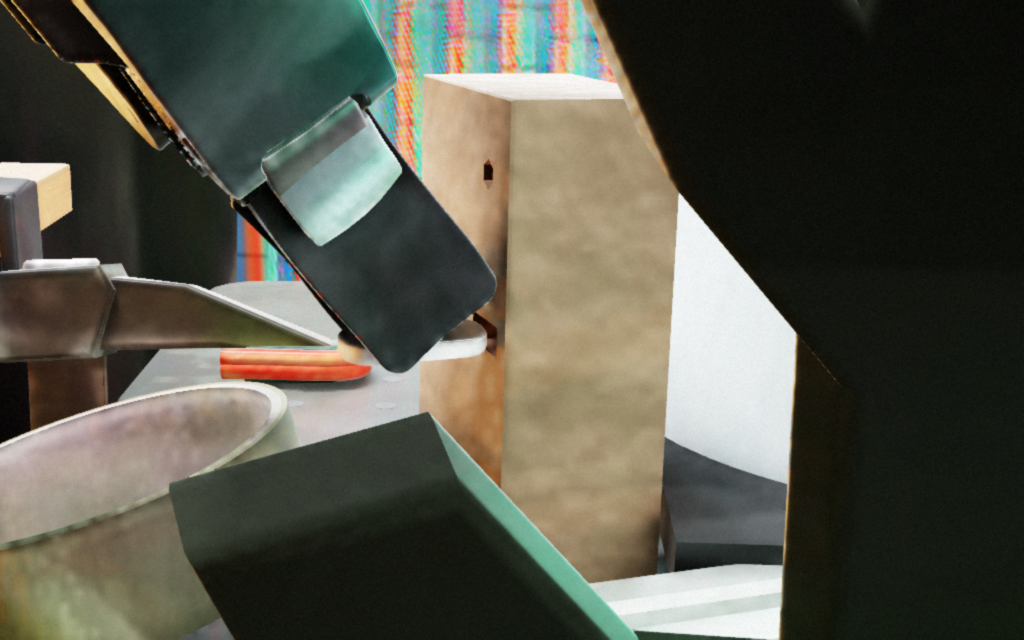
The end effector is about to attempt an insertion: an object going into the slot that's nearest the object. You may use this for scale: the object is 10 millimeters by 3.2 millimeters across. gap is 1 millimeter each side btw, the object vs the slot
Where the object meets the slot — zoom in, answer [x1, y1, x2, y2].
[320, 170, 570, 420]
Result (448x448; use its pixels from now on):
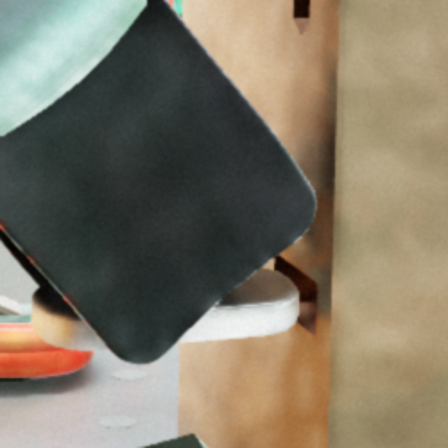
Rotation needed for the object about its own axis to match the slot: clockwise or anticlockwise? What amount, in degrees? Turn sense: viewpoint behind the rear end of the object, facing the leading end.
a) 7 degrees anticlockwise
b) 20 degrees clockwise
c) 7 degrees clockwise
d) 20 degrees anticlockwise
a
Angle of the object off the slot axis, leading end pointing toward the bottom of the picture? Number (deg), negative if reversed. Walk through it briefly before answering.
Leading end at [293, 296]
20 mm back along its center line: [78, 314]
If it were straight, that would be at [78, 311]
The difference has a component of 2.7 px toward the bottom of the picture
At about 11.37 px/mm, that's 2.7 / 11.37 = 0.2 mm
Its rear end leans asin(0.2 / 20) = 1° that way, so its leading end points toward the top of the picture
=> -1
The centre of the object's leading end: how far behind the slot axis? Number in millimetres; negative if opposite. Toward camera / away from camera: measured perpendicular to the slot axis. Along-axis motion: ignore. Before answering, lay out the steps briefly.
Leading end at [293, 296], slot at [294, 293]
Gap along the axis ≈ 2.0 mm
Pushed straight in, it lands at [313, 295]
Its miss has a component of 18.5 px toward the viewer
Scale that way ≈ 3.58 px/mm
Offset = 18.5 / 3.58 = 5.2 mm
=> -5.2
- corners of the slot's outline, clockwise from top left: [274, 251], [317, 283], [315, 337], [273, 303]
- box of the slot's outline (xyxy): [273, 251, 317, 337]
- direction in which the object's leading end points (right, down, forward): [0.94, -0.08, 0.34]
